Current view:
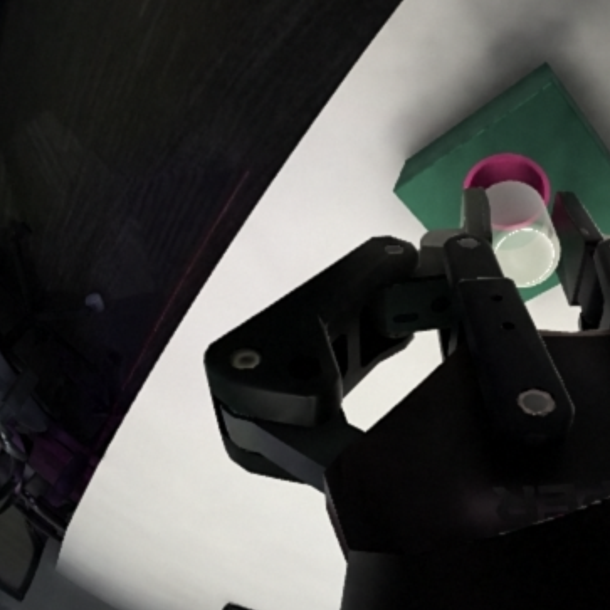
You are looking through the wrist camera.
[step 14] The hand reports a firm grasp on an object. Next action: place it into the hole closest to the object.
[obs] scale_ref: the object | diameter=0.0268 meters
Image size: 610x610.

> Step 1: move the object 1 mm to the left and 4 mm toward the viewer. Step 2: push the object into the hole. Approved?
No. Swing the object's tail end 8° to the left and 11° away from the viewer, pivoting on its leading end. Then make that move, and slide it straight in.
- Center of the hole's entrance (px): (506,193)
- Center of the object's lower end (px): (509,216)
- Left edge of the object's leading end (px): (472,217)
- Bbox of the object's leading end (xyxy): [472, 180, 545, 249]
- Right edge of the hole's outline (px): (544,193)
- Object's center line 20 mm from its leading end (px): (517,237)
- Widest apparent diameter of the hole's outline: 76 px
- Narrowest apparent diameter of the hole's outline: 67 px
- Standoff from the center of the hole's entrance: 10 mm
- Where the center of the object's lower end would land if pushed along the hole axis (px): (509,203)
